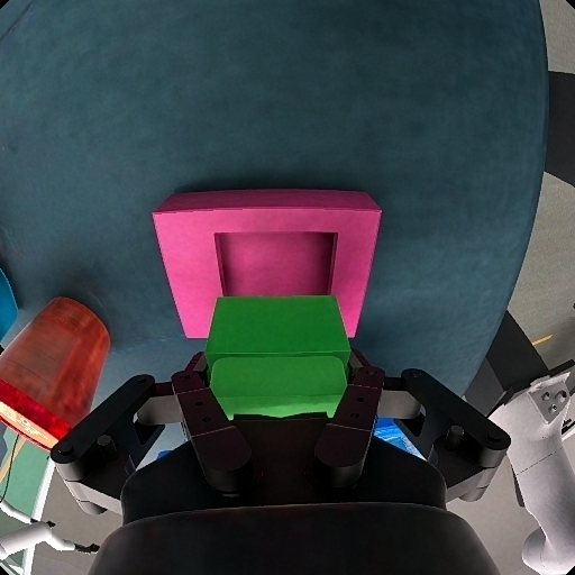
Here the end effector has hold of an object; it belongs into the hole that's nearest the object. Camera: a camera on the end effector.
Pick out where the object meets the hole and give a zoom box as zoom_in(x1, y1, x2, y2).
zoom_in(150, 180, 440, 470)
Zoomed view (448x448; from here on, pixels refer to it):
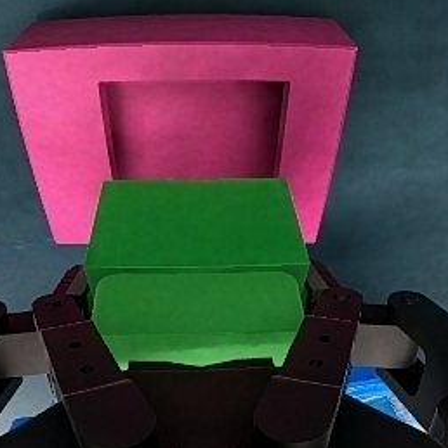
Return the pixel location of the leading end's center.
[195, 242]
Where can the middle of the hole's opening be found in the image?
[194, 158]
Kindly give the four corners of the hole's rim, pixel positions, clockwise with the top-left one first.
[97, 81], [290, 80], [272, 219], [119, 220]
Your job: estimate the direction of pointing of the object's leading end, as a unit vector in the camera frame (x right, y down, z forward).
[-0.04, -0.61, 0.79]
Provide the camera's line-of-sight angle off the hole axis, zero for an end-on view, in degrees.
36
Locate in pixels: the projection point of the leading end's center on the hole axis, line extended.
[194, 199]
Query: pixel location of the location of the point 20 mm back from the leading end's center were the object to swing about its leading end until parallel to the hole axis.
[195, 284]
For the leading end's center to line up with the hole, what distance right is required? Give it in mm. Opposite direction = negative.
-0.6
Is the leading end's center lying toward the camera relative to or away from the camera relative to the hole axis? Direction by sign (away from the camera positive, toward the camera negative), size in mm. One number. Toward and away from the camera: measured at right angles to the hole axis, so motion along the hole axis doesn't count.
+21.7
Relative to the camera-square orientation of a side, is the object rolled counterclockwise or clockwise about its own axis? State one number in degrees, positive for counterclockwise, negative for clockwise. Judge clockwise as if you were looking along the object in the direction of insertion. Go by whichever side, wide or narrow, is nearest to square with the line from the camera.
0
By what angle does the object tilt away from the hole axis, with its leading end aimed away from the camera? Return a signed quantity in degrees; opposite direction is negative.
0
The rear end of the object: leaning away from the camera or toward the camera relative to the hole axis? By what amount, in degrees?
0°
